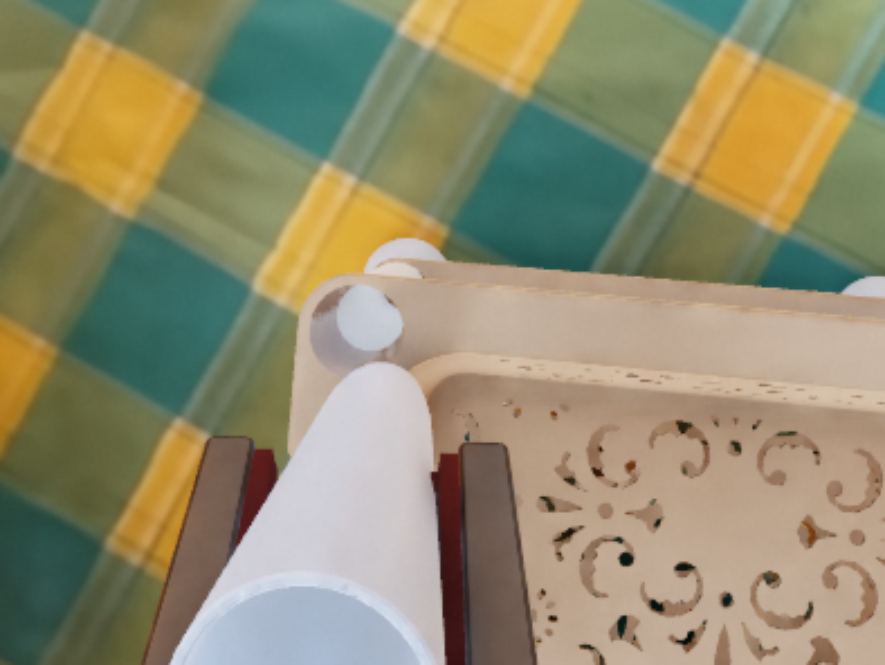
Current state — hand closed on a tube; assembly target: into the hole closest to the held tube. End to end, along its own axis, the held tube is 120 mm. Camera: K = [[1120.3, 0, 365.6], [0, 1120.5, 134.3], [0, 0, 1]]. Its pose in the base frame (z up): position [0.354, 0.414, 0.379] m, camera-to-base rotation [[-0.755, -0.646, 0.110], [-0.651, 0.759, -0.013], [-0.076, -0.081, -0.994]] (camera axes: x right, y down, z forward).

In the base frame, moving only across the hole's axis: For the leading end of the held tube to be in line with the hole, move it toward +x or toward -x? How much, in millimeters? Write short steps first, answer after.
Move to the right ≈ -4.4 mm, along [-0.76, -0.65, 0.00]
Move toward the bottom of the picture ≈ -12.2 mm, along [-0.65, 0.76, 0.00]
x: -4.4 × -0.76 + -12.2 × -0.65 = 11.3 mm
=> +x, 11.3 mm
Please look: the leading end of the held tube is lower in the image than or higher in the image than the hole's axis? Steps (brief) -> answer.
Leading end at (380, 407), hole at (356, 332)
Gap along the axis ≈ 2.9 mm
Pushed straight in, it lands at (381, 404)
Its miss has a component of 72.1 px toward the bottom of the picture
Scale that way ≈ 5.91 px/mm
Offset = 72.1 / 5.91 = 12.2 mm
=> Lower
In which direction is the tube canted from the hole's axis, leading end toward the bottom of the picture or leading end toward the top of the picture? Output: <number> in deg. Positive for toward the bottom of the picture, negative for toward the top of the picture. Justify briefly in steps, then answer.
Leading end at (380, 407)
50 mm back along its center line: (364, 472)
If it were straight, that would be at (355, 471)
The difference has a component of 0.7 px toward the bottom of the picture
At about 8.23 px/mm, that's 0.7 / 8.23 = 0.1 mm
Its rear end leans asin(0.1 / 50) = 0° that way
=> 0
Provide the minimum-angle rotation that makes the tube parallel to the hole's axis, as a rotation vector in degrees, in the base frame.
[-1, 1, 0]
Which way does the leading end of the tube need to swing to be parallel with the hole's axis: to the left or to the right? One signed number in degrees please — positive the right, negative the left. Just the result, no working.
1
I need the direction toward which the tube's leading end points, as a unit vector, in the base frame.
[0.02, 0.01, -1.00]
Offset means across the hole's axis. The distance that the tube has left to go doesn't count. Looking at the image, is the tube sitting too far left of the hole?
No
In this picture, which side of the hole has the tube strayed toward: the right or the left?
It has strayed toward the right.
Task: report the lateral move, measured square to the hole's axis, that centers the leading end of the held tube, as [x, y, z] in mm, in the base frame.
[11.3, -6.4, 0.0]
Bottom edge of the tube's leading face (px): (380, 453)
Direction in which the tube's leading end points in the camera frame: [0.05, 0.08, 1.00]
